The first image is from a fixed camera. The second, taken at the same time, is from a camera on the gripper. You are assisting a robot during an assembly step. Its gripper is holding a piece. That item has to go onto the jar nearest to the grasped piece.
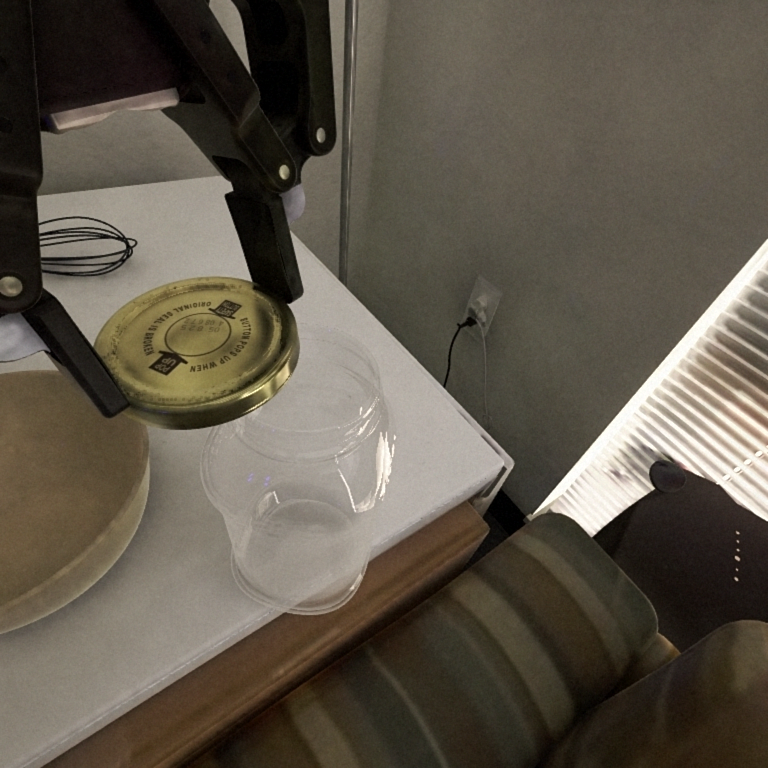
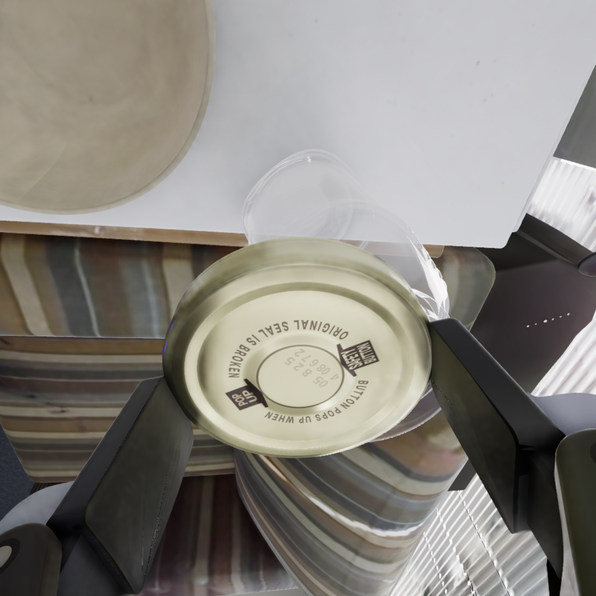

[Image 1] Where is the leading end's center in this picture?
(205, 353)

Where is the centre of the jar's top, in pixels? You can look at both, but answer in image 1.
(305, 370)

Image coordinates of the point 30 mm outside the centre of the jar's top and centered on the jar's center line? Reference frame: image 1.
(304, 306)

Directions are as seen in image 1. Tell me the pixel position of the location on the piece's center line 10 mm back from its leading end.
(198, 332)

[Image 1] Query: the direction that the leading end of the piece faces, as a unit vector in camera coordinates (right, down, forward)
[-0.06, 0.65, 0.76]

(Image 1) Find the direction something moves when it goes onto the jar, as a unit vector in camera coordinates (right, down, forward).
[-0.13, 0.68, 0.72]

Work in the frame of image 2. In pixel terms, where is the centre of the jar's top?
(379, 390)

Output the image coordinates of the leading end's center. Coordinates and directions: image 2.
(298, 352)

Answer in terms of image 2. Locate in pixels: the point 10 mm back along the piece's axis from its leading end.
(300, 379)

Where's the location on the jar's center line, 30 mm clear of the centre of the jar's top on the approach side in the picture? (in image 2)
(417, 480)

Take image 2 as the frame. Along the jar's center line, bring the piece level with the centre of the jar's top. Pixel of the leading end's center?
(296, 341)

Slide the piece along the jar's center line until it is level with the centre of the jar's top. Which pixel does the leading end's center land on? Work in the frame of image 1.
(207, 362)

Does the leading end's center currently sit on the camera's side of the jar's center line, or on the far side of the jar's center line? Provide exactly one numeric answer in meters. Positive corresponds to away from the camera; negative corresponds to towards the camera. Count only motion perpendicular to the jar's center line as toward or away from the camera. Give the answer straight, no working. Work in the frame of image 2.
-0.030

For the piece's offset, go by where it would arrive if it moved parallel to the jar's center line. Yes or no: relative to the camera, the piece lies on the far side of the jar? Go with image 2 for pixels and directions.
No

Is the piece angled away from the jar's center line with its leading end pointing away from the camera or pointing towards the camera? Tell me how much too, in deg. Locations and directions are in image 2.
away, 1.9 deg

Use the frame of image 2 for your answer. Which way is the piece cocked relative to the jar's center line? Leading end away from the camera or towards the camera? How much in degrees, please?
away, 1.9 deg

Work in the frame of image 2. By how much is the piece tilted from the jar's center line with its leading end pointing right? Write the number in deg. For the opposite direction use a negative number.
4.7

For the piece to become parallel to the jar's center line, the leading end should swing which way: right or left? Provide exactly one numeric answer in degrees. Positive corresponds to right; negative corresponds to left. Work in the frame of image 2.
-4.7

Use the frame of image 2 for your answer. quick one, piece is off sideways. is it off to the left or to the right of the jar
to the left

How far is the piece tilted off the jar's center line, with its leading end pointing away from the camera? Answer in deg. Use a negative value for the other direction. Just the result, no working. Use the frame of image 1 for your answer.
1.7

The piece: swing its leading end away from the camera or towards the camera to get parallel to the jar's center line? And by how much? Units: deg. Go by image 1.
towards, 1.7 deg

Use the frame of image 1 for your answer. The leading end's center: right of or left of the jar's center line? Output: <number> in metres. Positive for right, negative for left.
-0.034

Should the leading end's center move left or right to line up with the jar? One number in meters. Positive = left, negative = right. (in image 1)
-0.034
